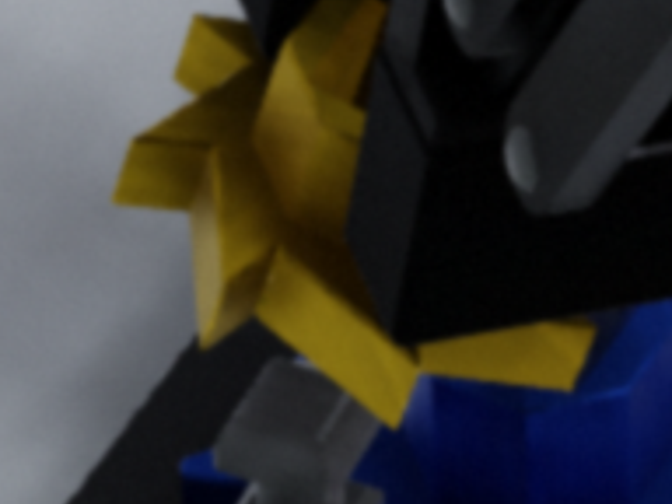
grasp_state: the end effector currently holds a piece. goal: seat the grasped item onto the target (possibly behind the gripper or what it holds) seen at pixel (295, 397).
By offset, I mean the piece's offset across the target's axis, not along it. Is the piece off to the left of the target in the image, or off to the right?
It's off to the right.
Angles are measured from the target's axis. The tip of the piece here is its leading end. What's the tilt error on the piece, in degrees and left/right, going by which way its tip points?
15.9° left
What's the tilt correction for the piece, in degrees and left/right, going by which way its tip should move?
15.9° right
